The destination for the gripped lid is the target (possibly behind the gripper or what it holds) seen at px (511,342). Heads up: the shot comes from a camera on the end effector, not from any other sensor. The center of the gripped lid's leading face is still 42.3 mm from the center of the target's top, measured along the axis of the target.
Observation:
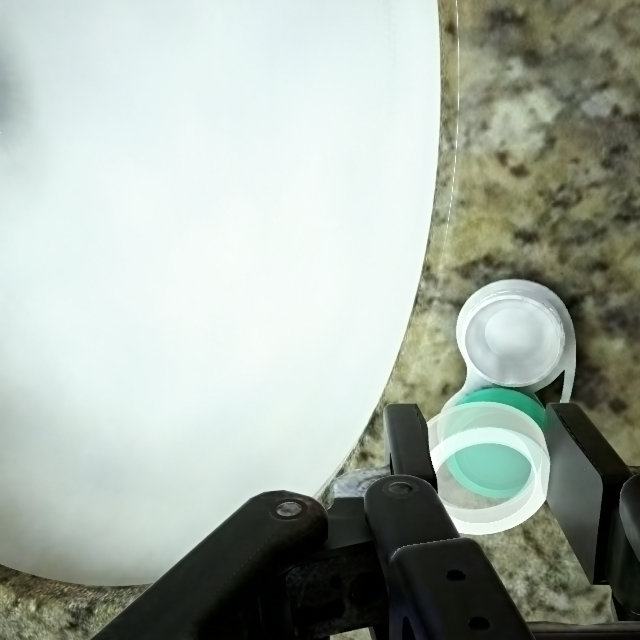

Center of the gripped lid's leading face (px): [476, 459]
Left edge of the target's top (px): [461, 332]
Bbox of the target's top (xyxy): [461, 295, 563, 387]
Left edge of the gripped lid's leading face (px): [407, 455]
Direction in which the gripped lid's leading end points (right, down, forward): [0.01, -0.46, 0.89]
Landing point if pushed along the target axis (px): [493, 382]
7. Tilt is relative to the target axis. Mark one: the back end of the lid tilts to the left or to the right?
right
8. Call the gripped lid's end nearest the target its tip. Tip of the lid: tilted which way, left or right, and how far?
17° to the left
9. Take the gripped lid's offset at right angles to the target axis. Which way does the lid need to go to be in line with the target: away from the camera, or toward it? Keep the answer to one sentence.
It needs to go toward the camera.
